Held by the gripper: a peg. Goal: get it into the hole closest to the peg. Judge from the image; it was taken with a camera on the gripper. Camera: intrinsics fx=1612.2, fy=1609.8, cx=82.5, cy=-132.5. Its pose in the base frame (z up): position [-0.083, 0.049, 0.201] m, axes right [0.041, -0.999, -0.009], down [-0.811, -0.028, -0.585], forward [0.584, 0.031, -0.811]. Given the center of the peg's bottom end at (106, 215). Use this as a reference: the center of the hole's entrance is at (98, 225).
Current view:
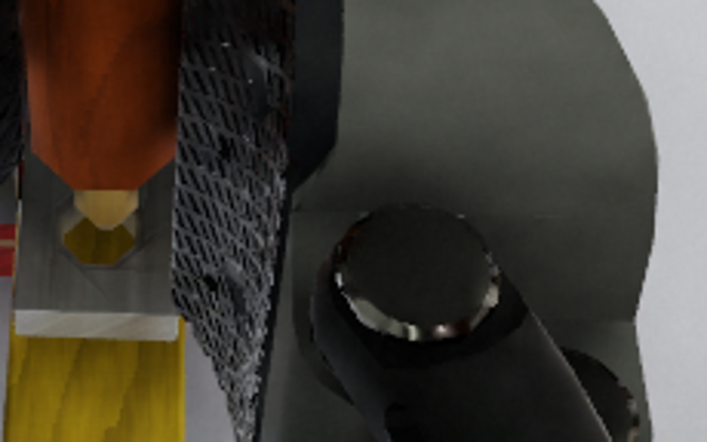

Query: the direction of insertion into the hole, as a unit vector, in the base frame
[0.00, 0.00, -1.00]
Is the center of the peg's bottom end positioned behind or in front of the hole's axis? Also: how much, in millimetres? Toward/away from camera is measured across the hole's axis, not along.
behind, 0.1 mm
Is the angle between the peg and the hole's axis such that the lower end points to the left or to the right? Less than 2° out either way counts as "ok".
ok
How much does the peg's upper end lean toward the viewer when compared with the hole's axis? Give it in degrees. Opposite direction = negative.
-6
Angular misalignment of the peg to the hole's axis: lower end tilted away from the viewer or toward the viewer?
toward
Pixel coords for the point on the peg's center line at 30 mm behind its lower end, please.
(104, 36)
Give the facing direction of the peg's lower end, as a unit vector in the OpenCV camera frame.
[0.02, 0.66, 0.75]
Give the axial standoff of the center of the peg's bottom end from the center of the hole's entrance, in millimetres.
2.4 mm
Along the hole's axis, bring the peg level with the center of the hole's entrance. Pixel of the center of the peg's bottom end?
(106, 225)
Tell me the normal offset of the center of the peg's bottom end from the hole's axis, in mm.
0.8 mm
